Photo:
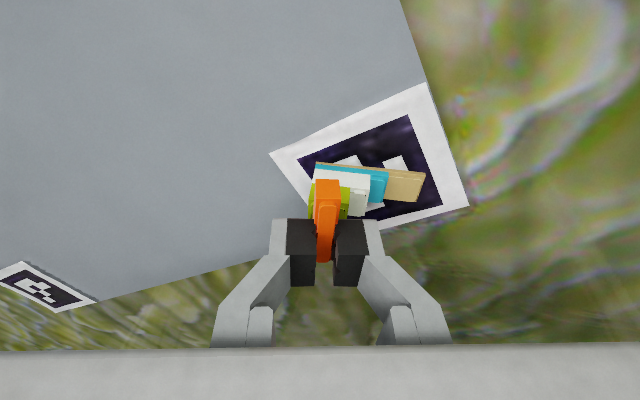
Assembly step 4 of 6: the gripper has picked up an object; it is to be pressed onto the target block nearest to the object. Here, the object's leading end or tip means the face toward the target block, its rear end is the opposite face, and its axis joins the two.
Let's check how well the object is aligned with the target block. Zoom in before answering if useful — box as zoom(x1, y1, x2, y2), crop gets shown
zoom(270, 150, 380, 260)
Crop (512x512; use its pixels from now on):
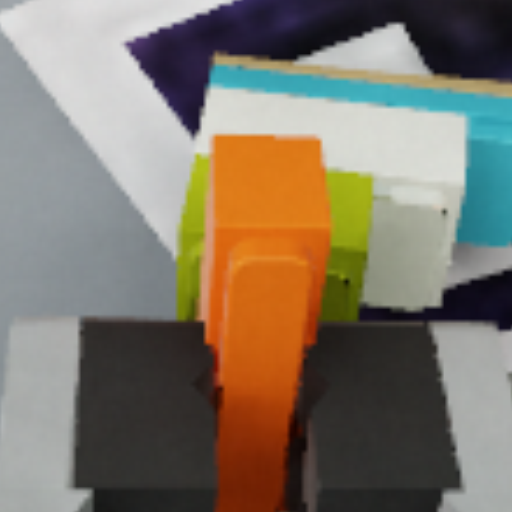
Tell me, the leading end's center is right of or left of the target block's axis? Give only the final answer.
left
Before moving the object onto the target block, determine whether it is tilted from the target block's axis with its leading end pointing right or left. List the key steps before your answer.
Leading end at [249, 292]
10 mm back along its center line: [255, 389]
If it were straight, that would be at [233, 389]
The difference has a component of 22.0 px right
At about 13.7 px/mm, that's 22.0 / 13.7 = 1.6 mm
Its rear end leans asin(1.6 / 10) = 9° that way, so its leading end points left
Answer: left
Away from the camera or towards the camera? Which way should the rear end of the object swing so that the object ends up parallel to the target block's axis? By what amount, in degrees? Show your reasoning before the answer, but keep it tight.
Leading end at [249, 292]
10 mm back along its center line: [255, 389]
If it were straight, that would be at [233, 389]
The difference has a component of 2.1 px towards the camera
At about 8.82 px/mm, that's 2.1 / 8.82 = 0.2 mm
Its rear end leans asin(0.2 / 10) = 1° that way, so its leading end points away from the camera
Answer: away, 1°
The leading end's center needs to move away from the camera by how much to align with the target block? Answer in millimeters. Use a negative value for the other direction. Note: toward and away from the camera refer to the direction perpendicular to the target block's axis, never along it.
8.8
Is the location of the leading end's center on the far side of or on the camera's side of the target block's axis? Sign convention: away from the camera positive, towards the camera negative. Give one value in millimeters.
-8.8
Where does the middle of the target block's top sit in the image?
[264, 320]
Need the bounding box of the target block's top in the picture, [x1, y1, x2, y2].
[182, 252, 354, 383]
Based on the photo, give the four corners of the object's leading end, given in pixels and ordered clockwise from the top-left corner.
[211, 132], [321, 135], [280, 422], [190, 421]
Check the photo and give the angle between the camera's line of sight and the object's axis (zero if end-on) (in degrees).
46°
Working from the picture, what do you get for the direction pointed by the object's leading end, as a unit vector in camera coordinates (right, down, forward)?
[-0.04, -0.68, 0.73]
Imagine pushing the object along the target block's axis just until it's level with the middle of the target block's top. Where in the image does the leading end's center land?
[257, 244]
